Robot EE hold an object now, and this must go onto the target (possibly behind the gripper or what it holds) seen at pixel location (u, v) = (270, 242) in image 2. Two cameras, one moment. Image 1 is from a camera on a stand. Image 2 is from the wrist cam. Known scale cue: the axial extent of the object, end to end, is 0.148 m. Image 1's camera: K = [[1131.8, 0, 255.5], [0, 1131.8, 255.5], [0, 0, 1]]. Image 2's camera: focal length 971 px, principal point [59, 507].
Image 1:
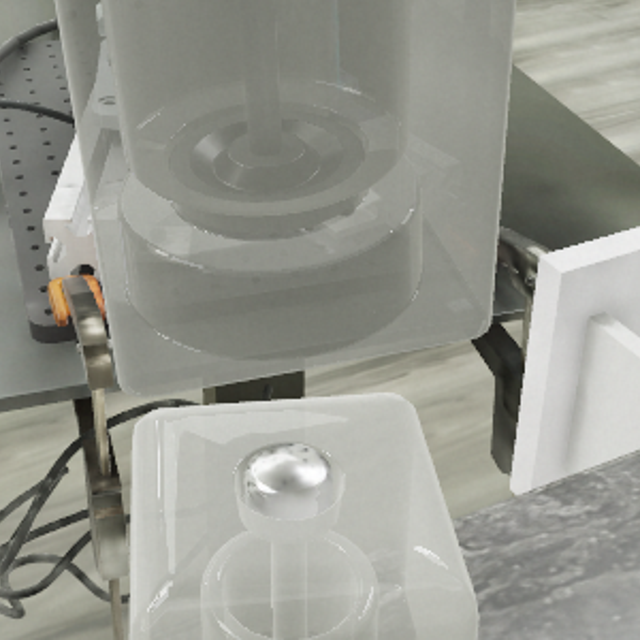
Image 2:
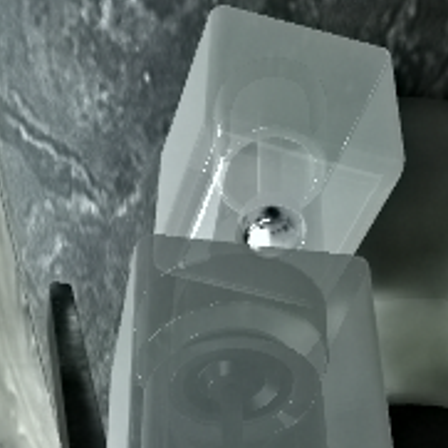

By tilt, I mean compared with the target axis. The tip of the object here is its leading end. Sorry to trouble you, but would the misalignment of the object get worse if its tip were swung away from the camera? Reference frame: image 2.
No
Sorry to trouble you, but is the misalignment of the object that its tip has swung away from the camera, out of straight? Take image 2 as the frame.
No
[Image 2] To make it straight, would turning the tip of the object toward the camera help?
No
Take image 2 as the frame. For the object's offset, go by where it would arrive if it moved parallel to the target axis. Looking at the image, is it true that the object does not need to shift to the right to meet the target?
No
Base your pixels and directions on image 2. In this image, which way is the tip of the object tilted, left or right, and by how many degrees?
Left, 2 degrees
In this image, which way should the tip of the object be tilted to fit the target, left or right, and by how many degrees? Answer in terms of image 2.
Right, 2 degrees
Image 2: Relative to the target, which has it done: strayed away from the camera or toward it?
toward
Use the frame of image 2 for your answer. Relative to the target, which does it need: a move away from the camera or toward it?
away
